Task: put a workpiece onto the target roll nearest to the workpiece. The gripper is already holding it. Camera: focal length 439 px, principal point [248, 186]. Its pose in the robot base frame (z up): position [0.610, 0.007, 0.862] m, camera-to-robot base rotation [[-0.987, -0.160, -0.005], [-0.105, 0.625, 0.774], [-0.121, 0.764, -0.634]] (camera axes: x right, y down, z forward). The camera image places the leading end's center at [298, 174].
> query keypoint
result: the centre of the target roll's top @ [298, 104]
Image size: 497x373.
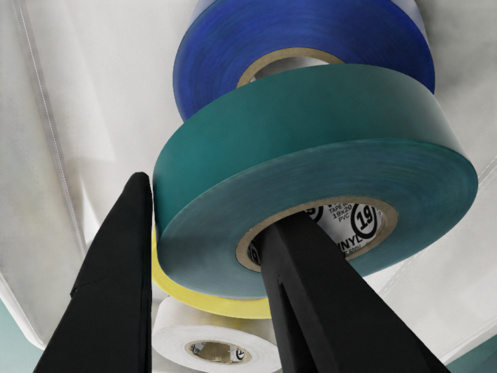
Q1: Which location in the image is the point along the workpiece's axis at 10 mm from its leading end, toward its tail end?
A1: [307, 208]

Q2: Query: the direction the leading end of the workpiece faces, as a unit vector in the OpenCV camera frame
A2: [-0.17, -0.83, 0.53]

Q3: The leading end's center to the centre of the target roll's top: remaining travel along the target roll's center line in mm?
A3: 28.4 mm

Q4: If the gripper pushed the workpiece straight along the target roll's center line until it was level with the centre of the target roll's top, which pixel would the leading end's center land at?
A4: [302, 102]

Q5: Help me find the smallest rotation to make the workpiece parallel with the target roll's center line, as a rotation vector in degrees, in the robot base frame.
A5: [5, 17, 0]

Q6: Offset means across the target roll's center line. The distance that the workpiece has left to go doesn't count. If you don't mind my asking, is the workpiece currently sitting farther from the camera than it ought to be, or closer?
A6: closer

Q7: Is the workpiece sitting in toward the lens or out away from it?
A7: in

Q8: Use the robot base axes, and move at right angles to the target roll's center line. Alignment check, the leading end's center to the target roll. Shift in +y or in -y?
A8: +y

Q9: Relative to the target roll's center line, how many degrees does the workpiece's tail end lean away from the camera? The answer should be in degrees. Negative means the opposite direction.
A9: 8

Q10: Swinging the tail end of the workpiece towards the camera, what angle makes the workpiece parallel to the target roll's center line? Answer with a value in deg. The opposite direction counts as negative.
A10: 8

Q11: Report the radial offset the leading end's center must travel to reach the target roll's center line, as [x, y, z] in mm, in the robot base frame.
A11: [1.2, 0.8, 0.0]

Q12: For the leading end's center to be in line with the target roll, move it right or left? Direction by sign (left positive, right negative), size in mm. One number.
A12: 1.3

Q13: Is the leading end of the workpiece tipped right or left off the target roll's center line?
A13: left
